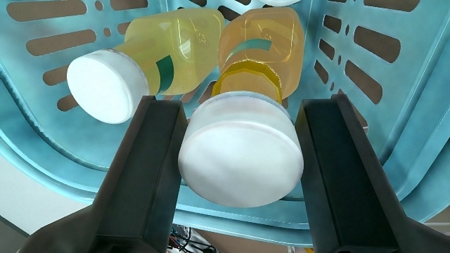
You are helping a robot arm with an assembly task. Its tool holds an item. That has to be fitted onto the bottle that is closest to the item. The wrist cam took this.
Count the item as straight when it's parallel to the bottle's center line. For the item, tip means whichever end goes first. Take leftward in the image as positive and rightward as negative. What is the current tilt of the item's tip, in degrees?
10°
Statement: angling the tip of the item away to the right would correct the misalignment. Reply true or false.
true
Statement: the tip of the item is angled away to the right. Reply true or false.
false
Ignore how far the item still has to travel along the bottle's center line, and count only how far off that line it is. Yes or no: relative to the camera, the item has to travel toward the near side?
Yes
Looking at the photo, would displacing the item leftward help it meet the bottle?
Yes
